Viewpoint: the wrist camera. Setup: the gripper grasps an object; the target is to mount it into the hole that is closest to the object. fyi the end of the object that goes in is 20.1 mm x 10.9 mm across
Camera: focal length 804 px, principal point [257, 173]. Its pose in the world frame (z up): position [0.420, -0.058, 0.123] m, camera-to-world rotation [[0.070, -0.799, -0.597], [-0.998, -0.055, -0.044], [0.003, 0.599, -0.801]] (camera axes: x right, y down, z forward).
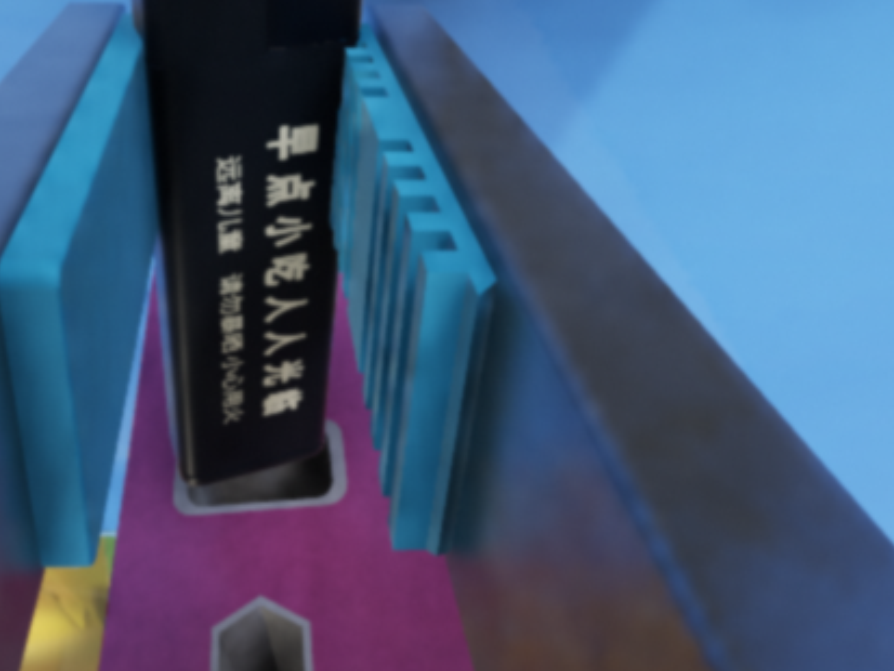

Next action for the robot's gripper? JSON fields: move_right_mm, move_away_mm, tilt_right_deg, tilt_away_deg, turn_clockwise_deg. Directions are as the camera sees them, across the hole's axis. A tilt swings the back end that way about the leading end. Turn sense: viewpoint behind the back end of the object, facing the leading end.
{"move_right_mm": 1.0, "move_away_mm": 2.6, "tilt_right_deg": -8, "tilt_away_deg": 0, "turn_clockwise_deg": 16}
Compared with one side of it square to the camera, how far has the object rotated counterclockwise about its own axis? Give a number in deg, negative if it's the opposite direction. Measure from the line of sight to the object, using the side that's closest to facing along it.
16
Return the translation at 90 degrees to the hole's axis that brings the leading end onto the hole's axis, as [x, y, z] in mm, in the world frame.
[0.1, -0.5, -2.8]
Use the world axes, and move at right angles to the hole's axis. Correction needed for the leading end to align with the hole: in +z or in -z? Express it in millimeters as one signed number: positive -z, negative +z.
3
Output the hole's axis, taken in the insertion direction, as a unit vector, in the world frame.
[-0.98, -0.20, 0.00]
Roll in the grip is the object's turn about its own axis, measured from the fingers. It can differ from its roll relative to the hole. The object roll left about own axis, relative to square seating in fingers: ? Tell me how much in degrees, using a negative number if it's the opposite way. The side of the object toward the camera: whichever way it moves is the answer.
-16
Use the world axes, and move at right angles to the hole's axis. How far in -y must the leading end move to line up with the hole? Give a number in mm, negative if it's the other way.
1
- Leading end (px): [246, 441]
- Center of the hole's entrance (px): [259, 464]
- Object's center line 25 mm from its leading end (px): [246, 312]
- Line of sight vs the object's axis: 36 deg
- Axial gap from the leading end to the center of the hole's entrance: 10 mm
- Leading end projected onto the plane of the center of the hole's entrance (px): [255, 482]
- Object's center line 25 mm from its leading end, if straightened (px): [217, 317]
